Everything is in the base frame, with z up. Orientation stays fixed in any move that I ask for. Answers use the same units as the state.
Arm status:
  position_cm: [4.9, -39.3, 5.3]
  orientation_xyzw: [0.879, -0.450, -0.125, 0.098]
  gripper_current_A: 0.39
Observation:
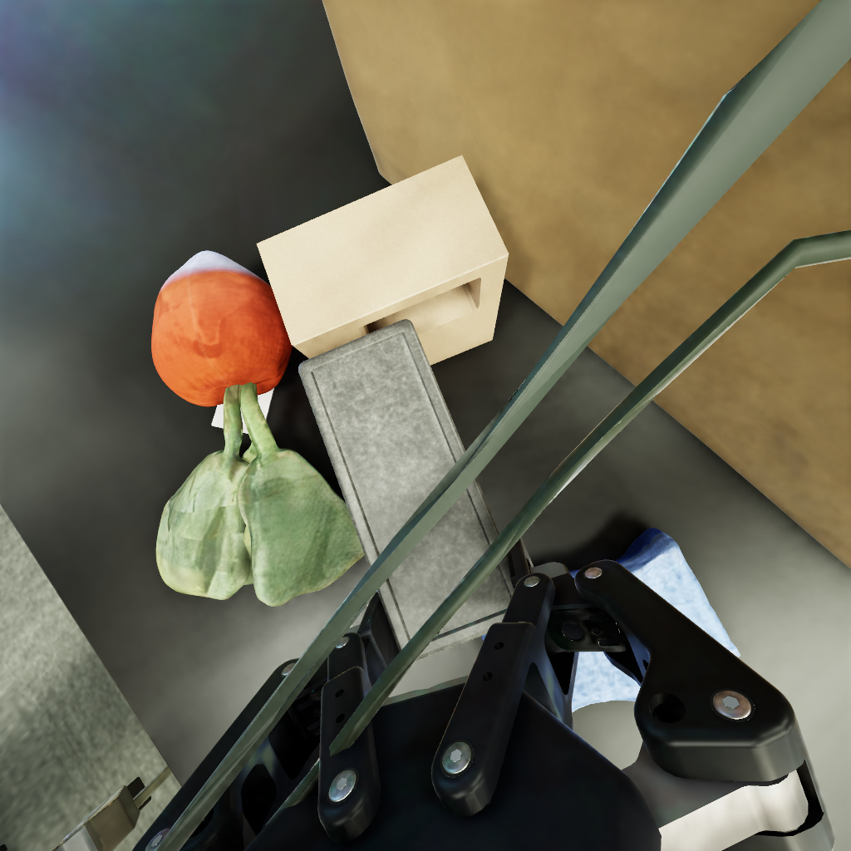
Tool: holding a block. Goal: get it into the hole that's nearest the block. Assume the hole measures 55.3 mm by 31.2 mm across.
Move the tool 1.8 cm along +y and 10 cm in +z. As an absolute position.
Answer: [4.9, -37.5, 15.3]
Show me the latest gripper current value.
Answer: 0.39 A
